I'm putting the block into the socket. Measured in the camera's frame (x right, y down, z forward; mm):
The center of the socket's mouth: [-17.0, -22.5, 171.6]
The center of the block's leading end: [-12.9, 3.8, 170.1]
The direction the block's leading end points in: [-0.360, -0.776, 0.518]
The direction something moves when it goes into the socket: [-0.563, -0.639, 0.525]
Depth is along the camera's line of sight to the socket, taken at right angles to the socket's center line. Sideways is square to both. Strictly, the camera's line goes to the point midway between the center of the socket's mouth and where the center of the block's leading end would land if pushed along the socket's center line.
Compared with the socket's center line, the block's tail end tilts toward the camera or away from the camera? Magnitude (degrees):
0 degrees
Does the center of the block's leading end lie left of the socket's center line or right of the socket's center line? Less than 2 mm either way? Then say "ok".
left
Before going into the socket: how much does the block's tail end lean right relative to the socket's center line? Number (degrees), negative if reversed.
-14
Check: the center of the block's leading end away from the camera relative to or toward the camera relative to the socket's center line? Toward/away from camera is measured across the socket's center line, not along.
away
